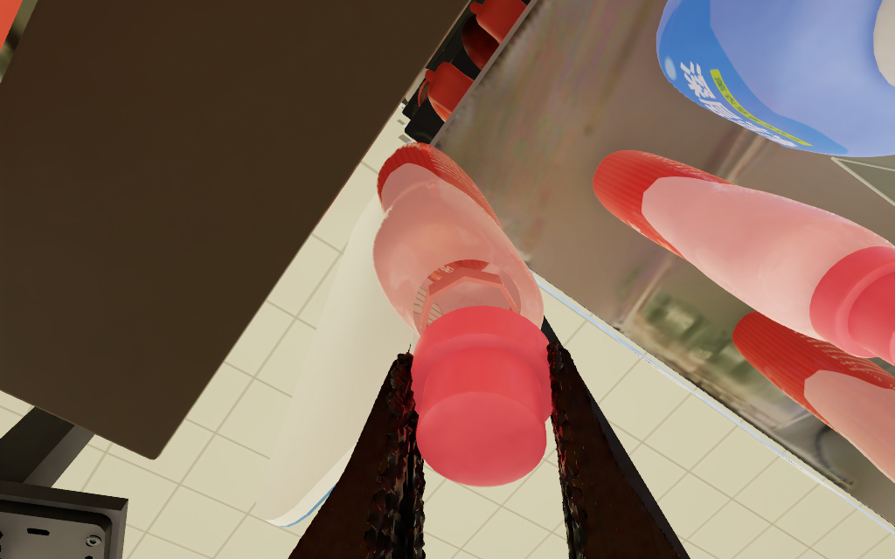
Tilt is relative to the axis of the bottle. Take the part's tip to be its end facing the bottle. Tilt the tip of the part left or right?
Left

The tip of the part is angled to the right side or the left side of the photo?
It is angled to the right side.

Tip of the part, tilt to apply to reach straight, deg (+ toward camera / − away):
-3°

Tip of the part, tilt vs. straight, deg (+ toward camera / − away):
3°

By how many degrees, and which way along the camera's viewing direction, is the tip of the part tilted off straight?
3° toward the camera
